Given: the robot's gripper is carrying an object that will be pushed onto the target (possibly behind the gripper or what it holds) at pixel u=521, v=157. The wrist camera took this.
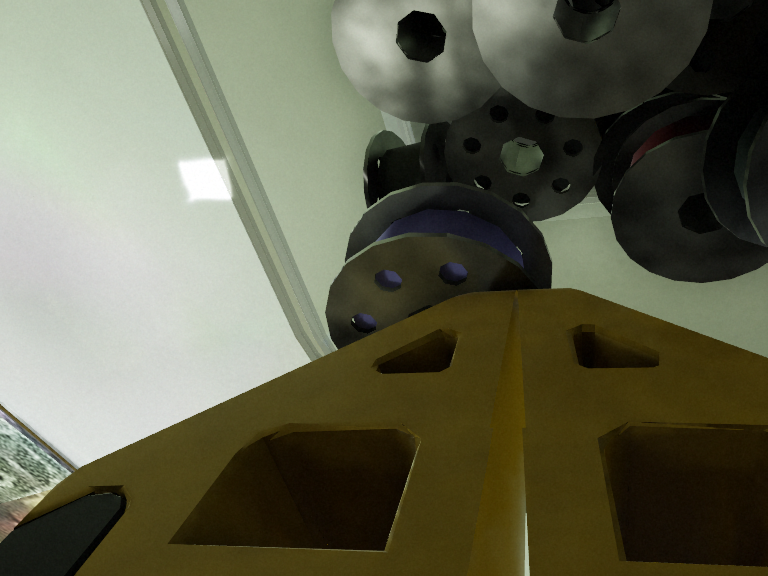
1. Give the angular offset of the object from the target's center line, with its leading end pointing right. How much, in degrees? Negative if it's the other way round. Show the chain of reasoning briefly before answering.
Leading end at (446, 271)
10 mm back along its center line: (434, 338)
If it were straight, that would be at (425, 338)
The difference has a component of 8.2 px right
At about 11.03 px/mm, that's 8.2 / 11.03 = 0.7 mm
Its rear end leans asin(0.7 / 10) = 4° that way, so its leading end points left
Final answer: -4

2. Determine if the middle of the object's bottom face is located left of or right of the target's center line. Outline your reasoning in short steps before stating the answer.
Leading end at (446, 271), target at (521, 157)
Gap along the axis ≈ 29.7 mm
Pushed straight on, it lands at (489, 134)
Its miss has a component of 36.5 px left
Scale that way ≈ 7.56 px/mm
Offset = 36.5 / 7.56 = 4.8 mm
Final answer: Left

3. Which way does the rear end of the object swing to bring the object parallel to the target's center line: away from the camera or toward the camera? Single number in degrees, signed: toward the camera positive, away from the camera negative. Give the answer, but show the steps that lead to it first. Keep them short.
If it were straight, the object would be seen about 40° from end-on
It's seen about 38° from end-on
Its rear end leans 40 - 38 = 2° toward the camera, so its leading end points away from the camera
Final answer: -2

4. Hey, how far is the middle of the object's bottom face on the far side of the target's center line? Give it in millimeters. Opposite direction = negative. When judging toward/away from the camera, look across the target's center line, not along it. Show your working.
Leading end at (446, 271), target at (521, 157)
Gap along the axis ≈ 29.7 mm
Pushed straight on, it lands at (489, 134)
Its miss has a component of 14.4 px toward the camera
Scale that way ≈ 6.76 px/mm
Offset = 14.4 / 6.76 = 2.1 mm
Final answer: -2.1
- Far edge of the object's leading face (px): (429, 343)
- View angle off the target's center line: 29 degrees
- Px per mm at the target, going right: 7.5
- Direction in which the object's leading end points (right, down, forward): [0.18, -0.63, 0.76]
